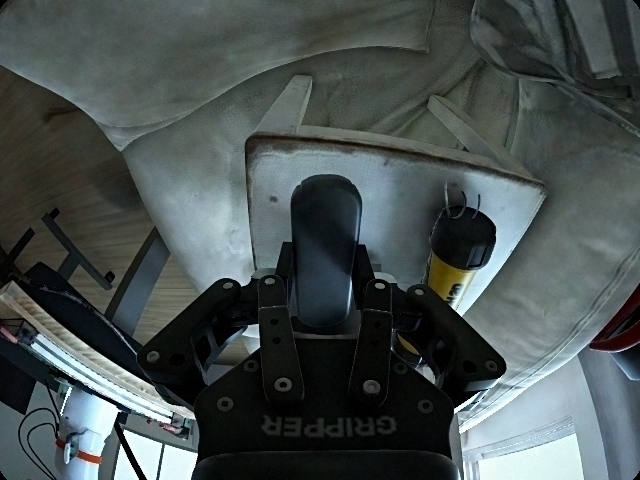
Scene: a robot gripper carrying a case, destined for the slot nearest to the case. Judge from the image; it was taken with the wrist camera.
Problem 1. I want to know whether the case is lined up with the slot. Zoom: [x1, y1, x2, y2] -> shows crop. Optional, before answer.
[150, 110, 400, 360]
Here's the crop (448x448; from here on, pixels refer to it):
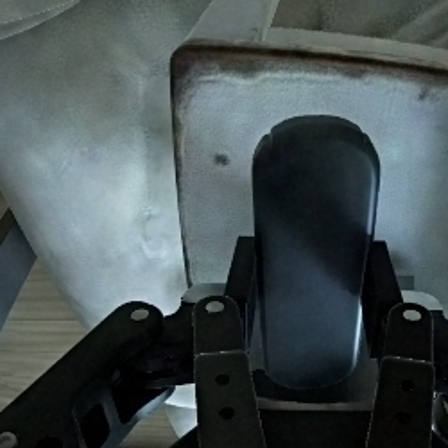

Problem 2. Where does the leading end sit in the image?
(309, 380)

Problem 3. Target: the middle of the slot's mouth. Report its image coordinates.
(291, 385)

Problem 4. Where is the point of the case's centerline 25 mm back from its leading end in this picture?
(311, 339)

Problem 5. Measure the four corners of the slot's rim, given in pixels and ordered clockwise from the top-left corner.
(250, 368), (338, 375), (335, 403), (243, 395)

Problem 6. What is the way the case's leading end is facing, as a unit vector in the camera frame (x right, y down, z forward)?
[-0.02, 0.83, 0.56]

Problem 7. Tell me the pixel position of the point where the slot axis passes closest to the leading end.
(290, 381)

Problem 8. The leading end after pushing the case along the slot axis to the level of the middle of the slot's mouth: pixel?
(310, 385)

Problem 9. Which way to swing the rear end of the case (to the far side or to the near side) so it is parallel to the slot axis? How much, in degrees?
7° to the near side

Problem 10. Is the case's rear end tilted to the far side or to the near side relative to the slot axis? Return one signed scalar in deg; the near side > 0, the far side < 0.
-7

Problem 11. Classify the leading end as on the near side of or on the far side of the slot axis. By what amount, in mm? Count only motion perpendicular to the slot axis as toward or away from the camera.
1 mm to the near side

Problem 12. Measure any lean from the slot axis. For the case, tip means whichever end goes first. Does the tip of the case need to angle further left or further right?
Further right

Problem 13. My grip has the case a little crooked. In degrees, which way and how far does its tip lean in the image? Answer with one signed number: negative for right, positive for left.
7°

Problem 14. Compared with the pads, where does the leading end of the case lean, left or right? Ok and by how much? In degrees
2° right

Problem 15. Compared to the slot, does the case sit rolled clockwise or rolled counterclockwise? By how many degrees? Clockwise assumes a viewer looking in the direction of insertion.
14° counterclockwise

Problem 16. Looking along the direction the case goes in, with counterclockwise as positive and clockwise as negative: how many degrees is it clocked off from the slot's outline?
14°

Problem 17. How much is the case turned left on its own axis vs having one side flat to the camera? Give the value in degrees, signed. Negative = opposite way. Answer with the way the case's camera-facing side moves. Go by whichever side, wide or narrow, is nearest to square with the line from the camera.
-8

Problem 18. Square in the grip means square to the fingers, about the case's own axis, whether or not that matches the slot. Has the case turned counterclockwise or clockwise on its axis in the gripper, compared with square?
Counterclockwise
